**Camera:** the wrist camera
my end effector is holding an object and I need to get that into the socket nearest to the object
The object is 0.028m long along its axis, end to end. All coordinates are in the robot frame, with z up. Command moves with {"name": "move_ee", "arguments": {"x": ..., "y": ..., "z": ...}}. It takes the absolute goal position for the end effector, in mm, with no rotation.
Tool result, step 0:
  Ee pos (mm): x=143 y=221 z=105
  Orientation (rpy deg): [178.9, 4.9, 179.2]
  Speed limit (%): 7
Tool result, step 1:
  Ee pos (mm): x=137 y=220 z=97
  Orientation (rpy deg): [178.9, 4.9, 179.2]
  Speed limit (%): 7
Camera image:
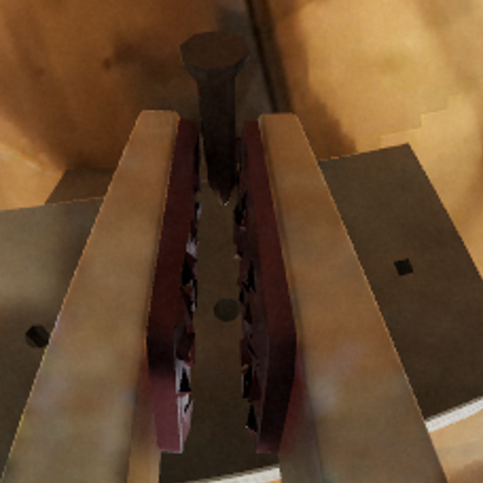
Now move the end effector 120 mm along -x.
{"name": "move_ee", "arguments": {"x": 17, "y": 220, "z": 97}}
